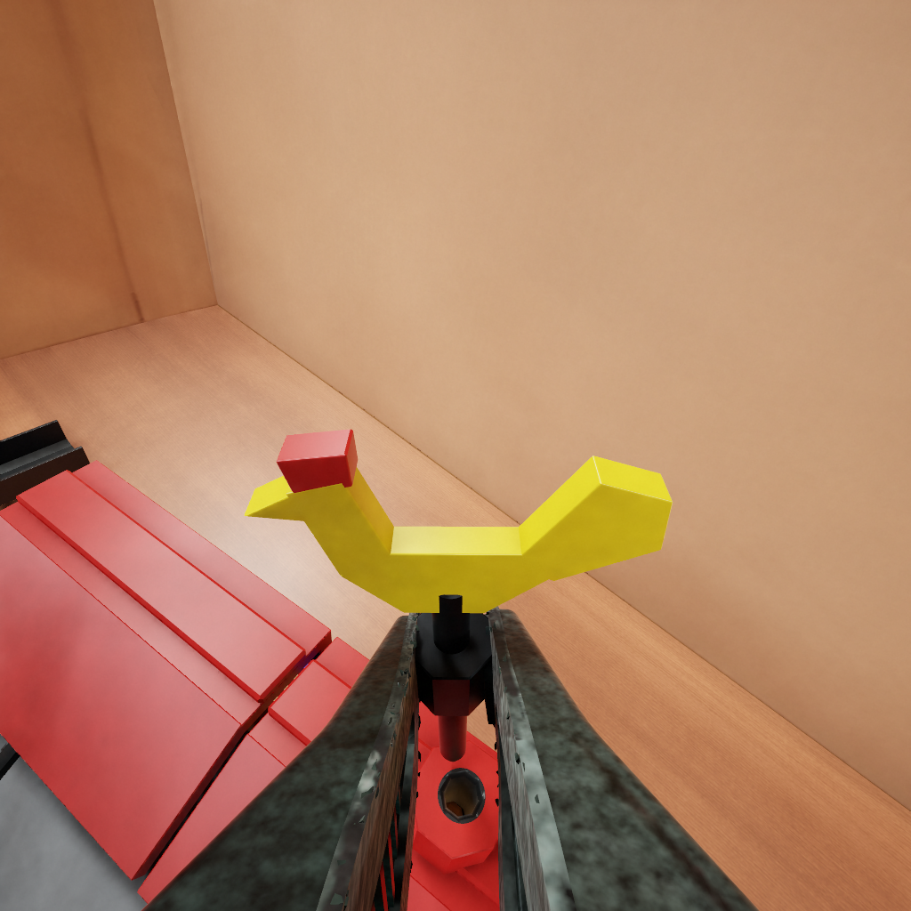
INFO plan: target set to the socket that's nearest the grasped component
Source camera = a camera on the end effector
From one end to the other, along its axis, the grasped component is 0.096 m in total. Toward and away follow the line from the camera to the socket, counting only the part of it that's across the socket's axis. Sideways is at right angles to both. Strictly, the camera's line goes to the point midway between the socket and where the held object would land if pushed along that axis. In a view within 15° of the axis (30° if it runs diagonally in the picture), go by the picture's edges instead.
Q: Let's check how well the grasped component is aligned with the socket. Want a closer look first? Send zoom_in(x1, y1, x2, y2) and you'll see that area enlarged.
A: zoom_in(320, 700, 510, 890)
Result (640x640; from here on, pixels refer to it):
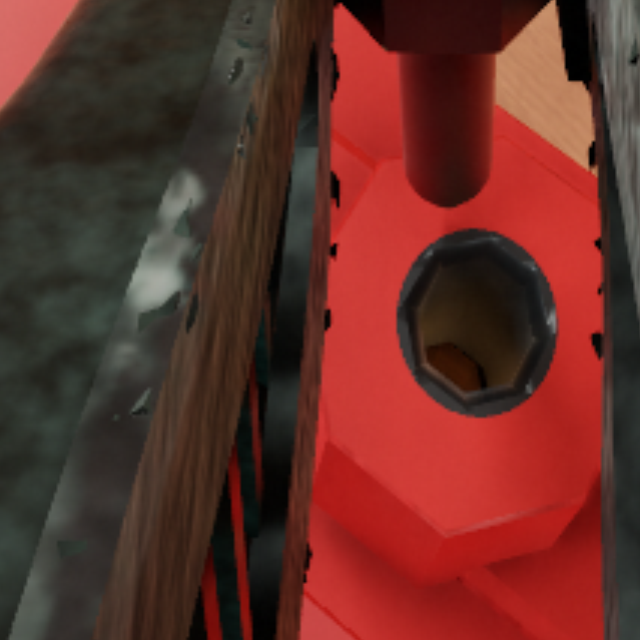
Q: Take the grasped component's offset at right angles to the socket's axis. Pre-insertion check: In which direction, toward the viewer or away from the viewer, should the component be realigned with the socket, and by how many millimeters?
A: Toward the viewer, 5 mm
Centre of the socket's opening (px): (477, 320)
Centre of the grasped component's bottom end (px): (448, 190)
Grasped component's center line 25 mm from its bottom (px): (446, 37)
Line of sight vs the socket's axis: 16°
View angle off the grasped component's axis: 18°
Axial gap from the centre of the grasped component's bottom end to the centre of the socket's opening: 0.003 m
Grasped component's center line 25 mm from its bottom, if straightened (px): (498, 45)
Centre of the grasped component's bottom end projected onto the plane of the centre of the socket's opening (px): (443, 203)
